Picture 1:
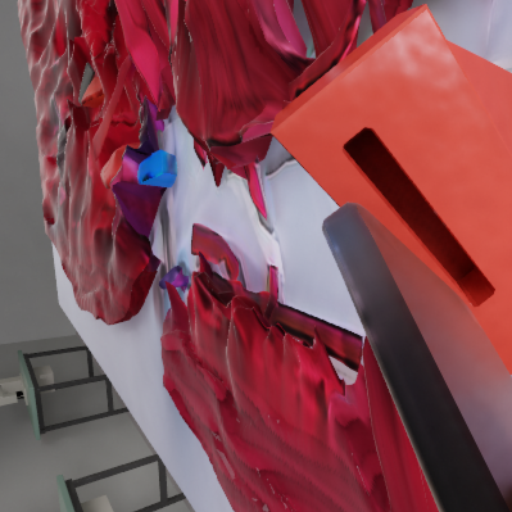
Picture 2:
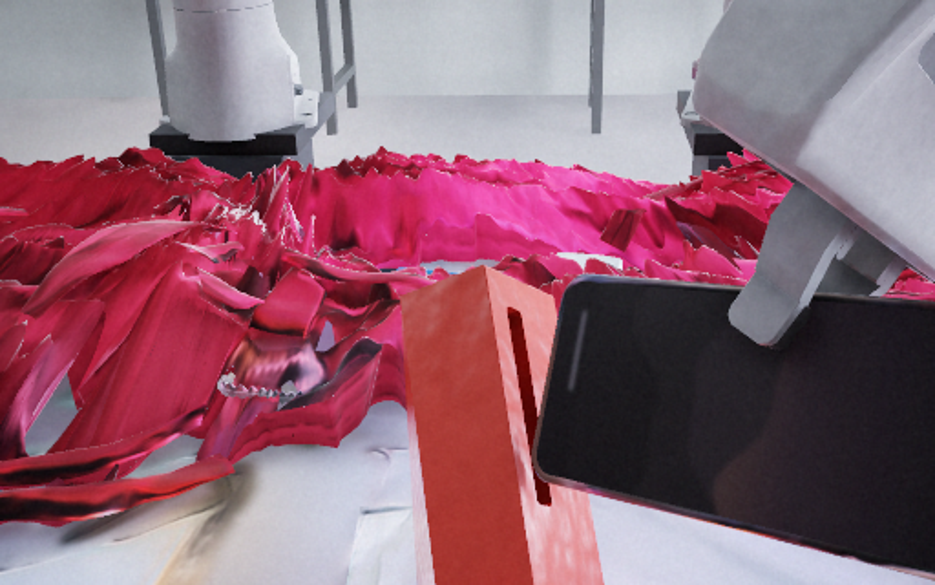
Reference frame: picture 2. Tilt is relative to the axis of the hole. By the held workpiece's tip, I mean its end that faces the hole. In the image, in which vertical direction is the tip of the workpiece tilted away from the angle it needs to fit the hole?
Up
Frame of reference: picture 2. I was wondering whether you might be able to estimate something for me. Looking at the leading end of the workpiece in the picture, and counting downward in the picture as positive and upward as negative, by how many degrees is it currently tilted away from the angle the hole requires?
-22°
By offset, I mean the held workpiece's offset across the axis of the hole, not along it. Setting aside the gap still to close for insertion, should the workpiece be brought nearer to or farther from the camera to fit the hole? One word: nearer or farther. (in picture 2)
farther
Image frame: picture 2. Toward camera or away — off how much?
10.8 mm toward the camera.
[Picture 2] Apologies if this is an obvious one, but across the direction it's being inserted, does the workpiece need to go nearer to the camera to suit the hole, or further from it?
further
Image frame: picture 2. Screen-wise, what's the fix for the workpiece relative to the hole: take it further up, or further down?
Take it further down on the screen.
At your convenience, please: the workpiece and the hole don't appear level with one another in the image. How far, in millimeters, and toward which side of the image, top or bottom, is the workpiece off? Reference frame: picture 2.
Toward the top, 7.8 mm
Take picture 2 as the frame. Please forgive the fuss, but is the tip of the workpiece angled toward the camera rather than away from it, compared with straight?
No
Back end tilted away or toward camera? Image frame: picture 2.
toward
